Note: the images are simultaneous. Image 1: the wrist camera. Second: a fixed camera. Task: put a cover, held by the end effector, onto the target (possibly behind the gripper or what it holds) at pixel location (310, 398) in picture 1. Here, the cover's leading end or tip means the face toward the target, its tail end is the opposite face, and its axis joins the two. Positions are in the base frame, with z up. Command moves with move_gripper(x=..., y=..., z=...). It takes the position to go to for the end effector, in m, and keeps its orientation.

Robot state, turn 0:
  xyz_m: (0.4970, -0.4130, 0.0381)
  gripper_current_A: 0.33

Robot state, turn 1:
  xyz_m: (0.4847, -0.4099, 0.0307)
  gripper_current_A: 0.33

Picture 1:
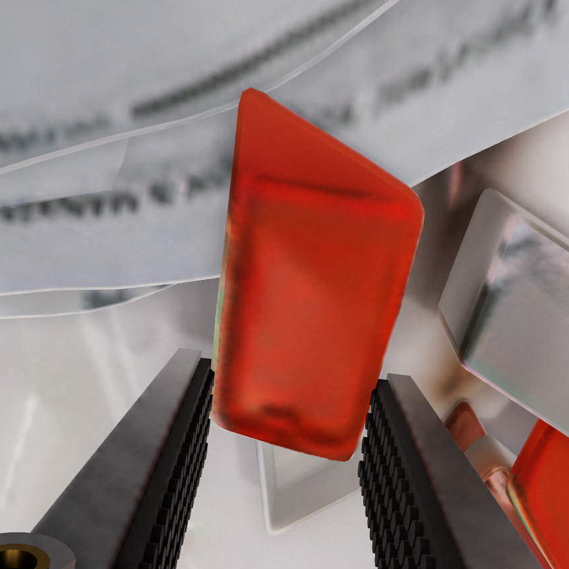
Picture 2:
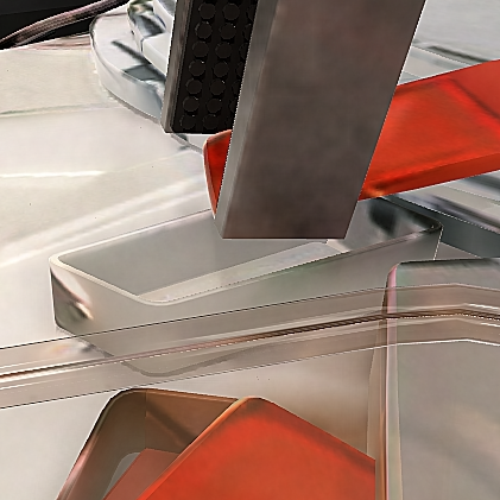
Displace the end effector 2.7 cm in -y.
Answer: move_gripper(x=0.4847, y=-0.4369, z=0.0307)
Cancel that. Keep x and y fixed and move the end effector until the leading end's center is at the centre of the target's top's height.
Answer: move_gripper(x=0.4847, y=-0.4099, z=0.0186)
